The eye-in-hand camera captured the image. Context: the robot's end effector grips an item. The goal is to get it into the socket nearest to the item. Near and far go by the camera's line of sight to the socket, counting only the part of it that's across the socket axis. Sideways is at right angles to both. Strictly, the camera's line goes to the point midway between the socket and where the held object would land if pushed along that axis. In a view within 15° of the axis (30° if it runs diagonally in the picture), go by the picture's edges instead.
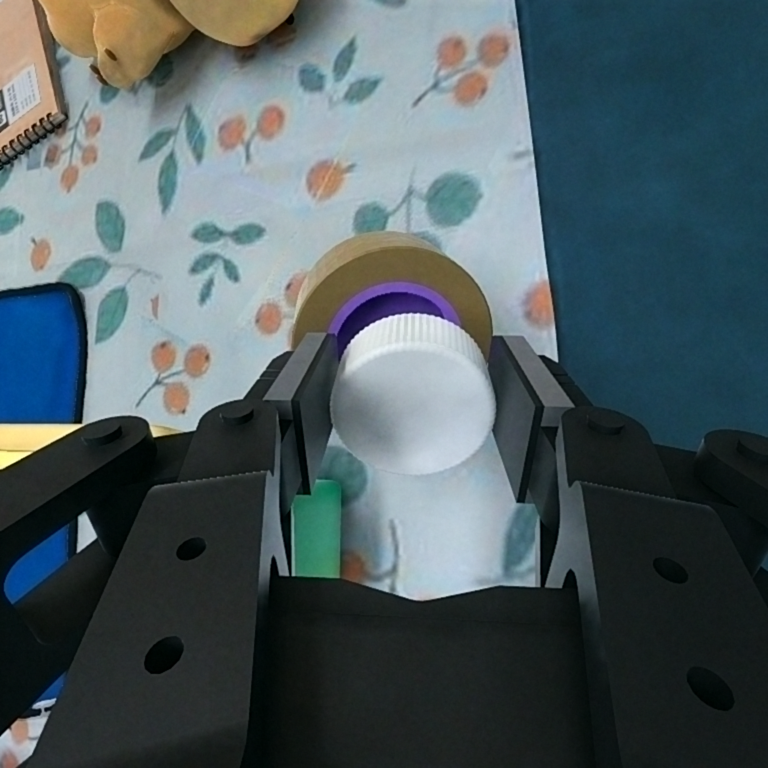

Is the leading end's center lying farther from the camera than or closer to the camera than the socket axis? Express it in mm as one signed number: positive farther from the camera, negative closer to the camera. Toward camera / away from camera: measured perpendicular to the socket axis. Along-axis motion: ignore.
-3.5

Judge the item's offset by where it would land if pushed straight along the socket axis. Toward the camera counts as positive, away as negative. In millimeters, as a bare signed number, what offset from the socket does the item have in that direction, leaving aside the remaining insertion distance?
3.5

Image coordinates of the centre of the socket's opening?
(395, 351)

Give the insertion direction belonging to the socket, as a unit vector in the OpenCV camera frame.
[-0.14, -0.49, 0.86]

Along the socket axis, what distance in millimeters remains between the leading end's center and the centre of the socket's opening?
27.9 mm

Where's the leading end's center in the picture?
(411, 381)

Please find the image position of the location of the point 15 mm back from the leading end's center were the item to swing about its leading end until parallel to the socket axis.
(424, 411)

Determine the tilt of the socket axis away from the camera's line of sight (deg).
26.8°

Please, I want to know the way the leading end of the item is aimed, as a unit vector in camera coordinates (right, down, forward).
[0.06, -0.54, 0.84]

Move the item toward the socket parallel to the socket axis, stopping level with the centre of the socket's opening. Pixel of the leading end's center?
(395, 341)

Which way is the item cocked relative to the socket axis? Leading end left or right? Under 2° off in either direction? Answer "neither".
right

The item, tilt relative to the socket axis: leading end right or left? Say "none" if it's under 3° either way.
right

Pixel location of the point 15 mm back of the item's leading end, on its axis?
(411, 414)

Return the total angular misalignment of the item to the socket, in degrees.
11.9°
